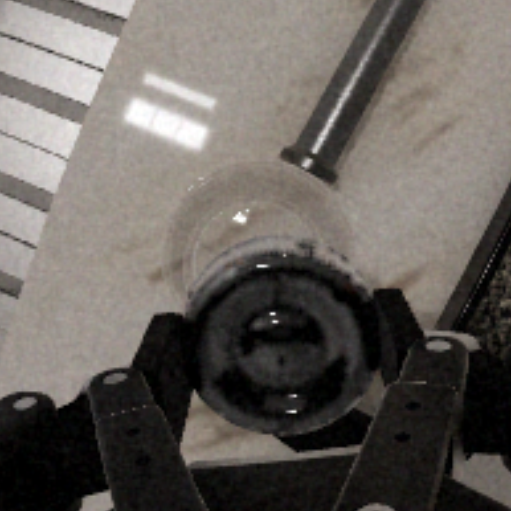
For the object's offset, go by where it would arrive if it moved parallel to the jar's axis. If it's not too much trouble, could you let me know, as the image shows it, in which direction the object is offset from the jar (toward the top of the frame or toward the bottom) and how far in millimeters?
Toward the bottom of the frame, 12.0 mm
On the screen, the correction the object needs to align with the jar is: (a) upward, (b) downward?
(a) upward
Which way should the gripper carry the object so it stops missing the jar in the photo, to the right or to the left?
It should carry it to the left.
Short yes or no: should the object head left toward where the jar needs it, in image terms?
Yes
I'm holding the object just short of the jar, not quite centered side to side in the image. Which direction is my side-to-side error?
Rightward.
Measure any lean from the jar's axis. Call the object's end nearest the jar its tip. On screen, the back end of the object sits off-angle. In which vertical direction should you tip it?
Up
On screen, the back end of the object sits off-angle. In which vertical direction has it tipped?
Down
